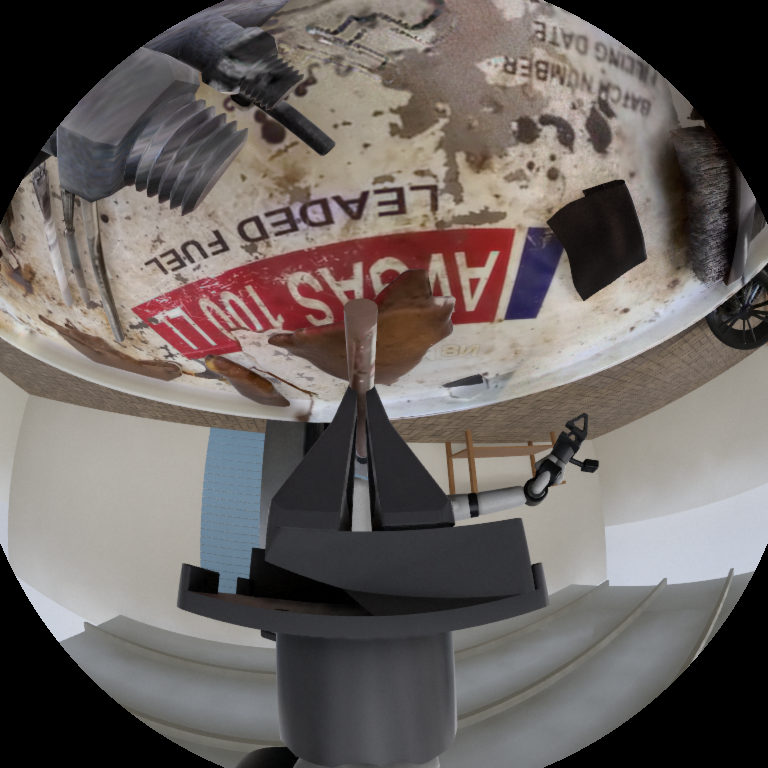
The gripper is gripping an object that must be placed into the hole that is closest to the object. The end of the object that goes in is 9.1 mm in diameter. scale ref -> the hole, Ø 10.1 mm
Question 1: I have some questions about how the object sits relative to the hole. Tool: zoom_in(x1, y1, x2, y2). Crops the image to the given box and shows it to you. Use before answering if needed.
zoom_in(310, 400, 410, 500)
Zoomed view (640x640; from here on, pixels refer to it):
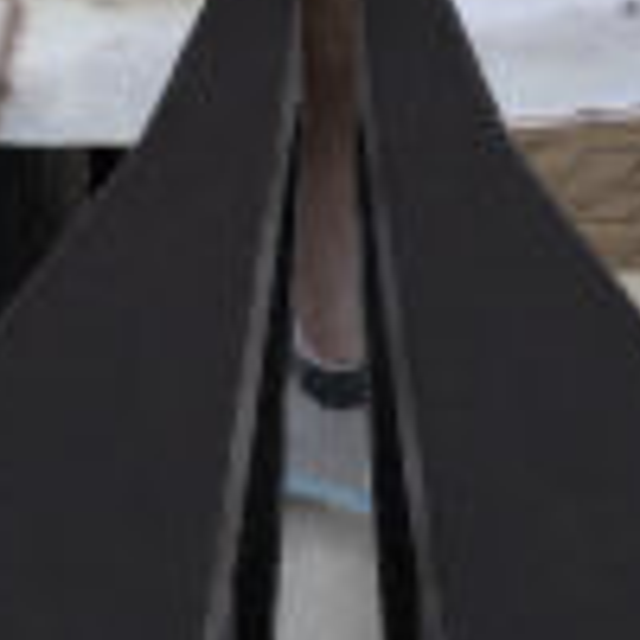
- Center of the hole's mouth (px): (341, 364)
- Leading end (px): (339, 334)
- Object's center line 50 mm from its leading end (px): (332, 41)
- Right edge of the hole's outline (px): (389, 365)
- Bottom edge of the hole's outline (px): (340, 410)
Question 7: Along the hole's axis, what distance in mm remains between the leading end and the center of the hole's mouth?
Can't tell exactly when looking along the axis: about 0 to 20 mm. A side view would settle it.
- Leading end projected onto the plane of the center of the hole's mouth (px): (340, 361)
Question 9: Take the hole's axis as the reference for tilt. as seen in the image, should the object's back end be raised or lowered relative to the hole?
it should be lowered.
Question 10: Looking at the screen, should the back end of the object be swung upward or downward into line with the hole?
downward
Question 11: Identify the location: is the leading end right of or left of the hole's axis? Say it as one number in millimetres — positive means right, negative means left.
0
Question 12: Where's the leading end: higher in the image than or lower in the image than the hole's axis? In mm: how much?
0 mm
